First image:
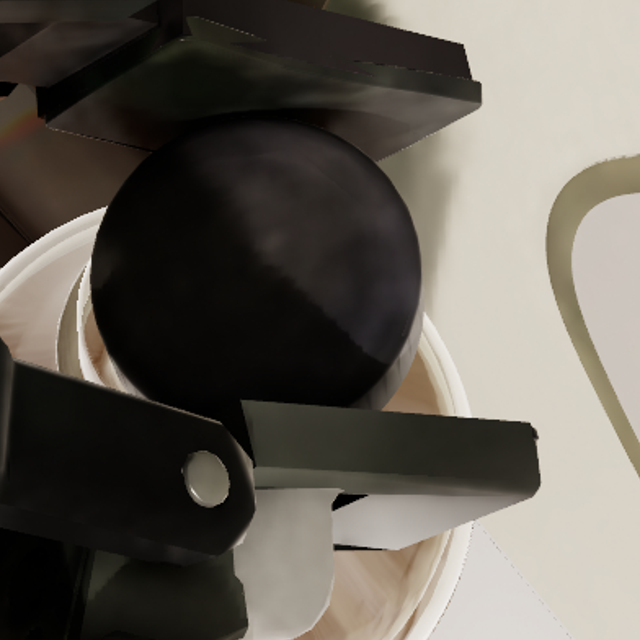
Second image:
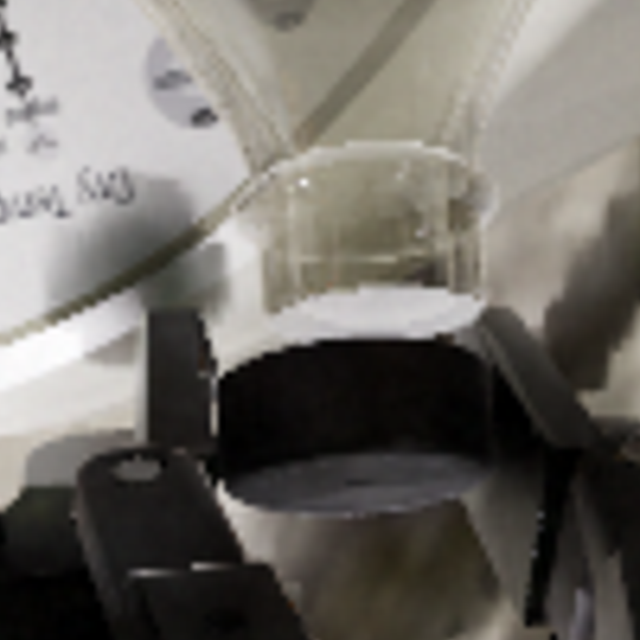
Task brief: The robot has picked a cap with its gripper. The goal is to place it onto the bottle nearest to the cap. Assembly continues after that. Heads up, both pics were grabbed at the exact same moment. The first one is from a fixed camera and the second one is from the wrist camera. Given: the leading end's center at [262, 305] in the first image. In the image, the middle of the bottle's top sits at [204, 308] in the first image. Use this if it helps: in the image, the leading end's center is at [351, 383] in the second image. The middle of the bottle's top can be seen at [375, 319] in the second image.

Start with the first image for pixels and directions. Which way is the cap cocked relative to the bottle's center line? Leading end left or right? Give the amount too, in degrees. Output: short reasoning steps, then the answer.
Leading end at [262, 305]
10 mm back along its center line: [255, 274]
If it were straight, that would be at [267, 270]
The difference has a component of 11.4 px left
At about 11.17 px/mm, that's 11.4 / 11.17 = 1.0 mm
Its rear end leans asin(1.0 / 10) = 6° that way, so its leading end points right
Answer: Right, 6°
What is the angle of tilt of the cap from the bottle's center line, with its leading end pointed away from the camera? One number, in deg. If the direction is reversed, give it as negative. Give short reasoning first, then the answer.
If it were straight, the cap would be seen about 18° from end-on
It's seen about 16° from end-on
Its rear end leans 18 - 16 = 2° closer to the camera, so its leading end points farther from the camera
Answer: 2
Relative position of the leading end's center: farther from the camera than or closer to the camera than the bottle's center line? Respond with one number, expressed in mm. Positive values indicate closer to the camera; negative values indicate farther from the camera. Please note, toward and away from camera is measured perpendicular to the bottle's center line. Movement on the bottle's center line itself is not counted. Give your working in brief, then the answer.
The first image: leading end at [262, 305], bottle at [204, 308]
The second image: leading end at [351, 383], bottle at [375, 319]
Let g be the gap along the axis, d the offset away from the first image's camera, and s the offset to the right in the first image
s ≈ 5.5 mm
In the first image it looks 0.6 mm out along the axis: 0.31 g + 0.95 d - 0.04 s = 0.6
In the second image it looks 6.7 mm out along the axis: 0.97 g + 0.1 d + 0.23 s = 6.7
Solving: g = 5.7 mm, d = -1.0 mm
Answer: 1.0
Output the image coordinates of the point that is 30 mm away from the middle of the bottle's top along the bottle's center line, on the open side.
[210, 196]
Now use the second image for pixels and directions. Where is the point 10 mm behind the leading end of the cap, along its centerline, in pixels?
[357, 471]
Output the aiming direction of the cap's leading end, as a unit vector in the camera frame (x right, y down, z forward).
[-0.02, -0.92, 0.40]
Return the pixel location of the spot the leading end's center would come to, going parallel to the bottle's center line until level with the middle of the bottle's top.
[347, 332]
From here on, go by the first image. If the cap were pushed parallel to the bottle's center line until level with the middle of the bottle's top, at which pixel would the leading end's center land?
[259, 323]
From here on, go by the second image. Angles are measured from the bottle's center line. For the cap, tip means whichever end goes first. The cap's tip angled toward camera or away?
away
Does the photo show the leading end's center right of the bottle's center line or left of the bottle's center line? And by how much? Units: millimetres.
Left, 3.1 mm
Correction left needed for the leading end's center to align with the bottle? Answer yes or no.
No
